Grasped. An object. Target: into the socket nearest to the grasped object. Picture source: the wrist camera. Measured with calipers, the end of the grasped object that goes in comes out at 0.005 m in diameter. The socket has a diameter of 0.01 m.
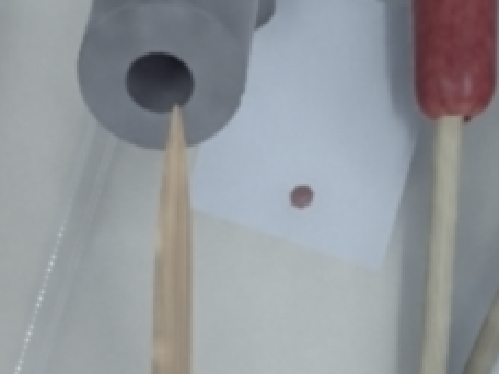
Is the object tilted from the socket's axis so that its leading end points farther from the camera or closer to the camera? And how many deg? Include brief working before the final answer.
Leading end at [176, 102]
30 mm back along its center line: [172, 305]
If it were straight, that would be at [142, 280]
The difference has a component of 22.8 px farther from the camera
At about 4.91 px/mm, that's 22.8 / 4.91 = 4.6 mm
Its tail end leans asin(4.6 / 30) = 9° that way, so its leading end points closer to the camera
Final answer: closer, 9°
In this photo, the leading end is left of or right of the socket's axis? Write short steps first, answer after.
Leading end at [176, 102], socket at [159, 83]
Gap along the axis ≈ 7.1 mm
Pushed straight in, it lands at [183, 64]
Its miss has a component of 20.3 px right
Scale that way ≈ 7.0 px/mm
Offset = 20.3 / 7.0 = 2.9 mm
Final answer: right
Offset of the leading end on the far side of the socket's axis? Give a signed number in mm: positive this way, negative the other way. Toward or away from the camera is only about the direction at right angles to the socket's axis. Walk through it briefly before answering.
Leading end at [176, 102], socket at [159, 83]
Gap along the axis ≈ 7.1 mm
Pushed straight in, it lands at [183, 64]
Its miss has a component of 23.0 px closer to the camera
Scale that way ≈ 6.19 px/mm
Offset = 23.0 / 6.19 = 3.7 mm
Final answer: -3.7
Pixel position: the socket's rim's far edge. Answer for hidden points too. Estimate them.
[154, 112]
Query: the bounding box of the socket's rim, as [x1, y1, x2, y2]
[125, 52, 194, 112]
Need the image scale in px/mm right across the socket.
6.9
